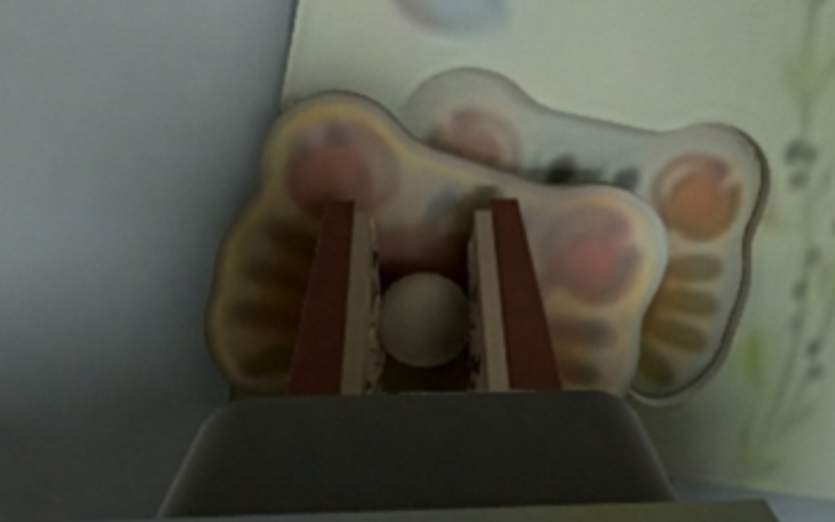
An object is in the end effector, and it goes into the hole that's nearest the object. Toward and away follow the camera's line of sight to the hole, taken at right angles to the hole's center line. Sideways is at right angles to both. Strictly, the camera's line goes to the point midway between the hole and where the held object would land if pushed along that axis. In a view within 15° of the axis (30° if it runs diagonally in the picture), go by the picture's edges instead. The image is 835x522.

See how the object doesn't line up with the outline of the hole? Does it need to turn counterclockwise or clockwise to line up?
counterclockwise
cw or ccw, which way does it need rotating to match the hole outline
ccw
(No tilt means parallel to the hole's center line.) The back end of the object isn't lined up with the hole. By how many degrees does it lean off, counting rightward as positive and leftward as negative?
-4°
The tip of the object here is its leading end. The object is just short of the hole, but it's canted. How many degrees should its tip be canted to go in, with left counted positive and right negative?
+4°
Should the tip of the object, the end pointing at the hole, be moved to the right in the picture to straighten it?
No
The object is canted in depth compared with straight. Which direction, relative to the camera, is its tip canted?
Away from the camera
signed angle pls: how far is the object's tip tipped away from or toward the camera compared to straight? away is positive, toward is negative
+4°
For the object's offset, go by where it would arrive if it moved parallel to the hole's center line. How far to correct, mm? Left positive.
-19 mm
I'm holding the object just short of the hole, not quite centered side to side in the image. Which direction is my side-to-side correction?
Rightward.
